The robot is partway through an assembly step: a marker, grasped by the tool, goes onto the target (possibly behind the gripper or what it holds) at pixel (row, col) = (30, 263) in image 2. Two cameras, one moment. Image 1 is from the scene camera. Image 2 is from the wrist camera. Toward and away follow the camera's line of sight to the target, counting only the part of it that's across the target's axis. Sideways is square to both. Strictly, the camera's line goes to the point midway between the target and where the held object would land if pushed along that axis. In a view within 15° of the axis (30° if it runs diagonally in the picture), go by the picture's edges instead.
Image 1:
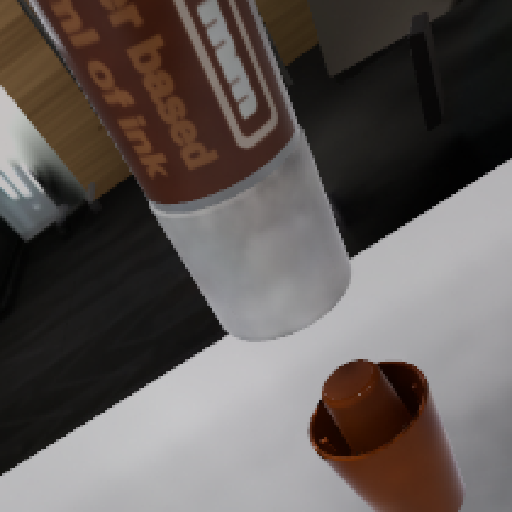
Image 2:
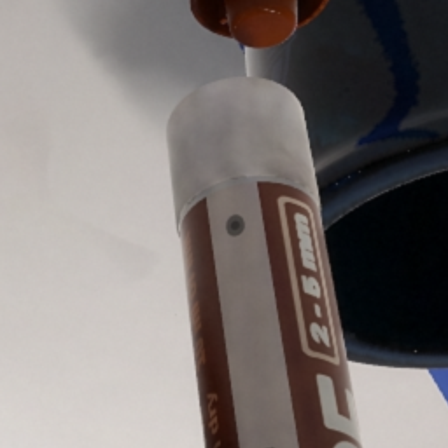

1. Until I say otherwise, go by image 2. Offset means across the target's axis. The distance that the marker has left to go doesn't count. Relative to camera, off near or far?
Far
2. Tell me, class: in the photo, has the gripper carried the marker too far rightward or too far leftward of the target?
It has carried it too far leftward.
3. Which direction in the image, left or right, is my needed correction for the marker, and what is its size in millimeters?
Right, 5 mm
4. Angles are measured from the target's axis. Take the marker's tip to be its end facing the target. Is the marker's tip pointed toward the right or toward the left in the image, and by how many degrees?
Toward the left, 3°
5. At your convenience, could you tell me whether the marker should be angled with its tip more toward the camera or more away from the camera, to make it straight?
Toward
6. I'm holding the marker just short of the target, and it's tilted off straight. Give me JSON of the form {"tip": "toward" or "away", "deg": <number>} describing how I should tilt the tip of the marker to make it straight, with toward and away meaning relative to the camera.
{"tip": "toward", "deg": 8}
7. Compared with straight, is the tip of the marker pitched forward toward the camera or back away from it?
The tip is pitched back away from the camera.
